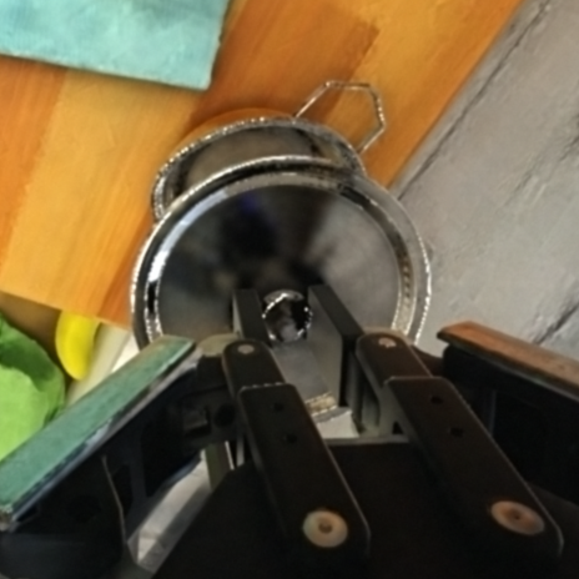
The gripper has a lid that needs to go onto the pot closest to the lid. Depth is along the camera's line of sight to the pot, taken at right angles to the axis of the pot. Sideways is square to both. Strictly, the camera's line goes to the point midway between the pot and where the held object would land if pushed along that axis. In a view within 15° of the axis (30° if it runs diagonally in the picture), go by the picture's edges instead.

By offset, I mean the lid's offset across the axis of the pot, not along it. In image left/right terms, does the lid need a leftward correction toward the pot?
No
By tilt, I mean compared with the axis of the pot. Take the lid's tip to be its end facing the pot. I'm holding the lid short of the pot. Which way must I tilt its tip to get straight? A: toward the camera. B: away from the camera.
A
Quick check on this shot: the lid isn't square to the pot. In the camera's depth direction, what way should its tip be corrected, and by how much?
Toward the camera, 13°
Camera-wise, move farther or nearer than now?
Farther
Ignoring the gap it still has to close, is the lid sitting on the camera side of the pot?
Yes
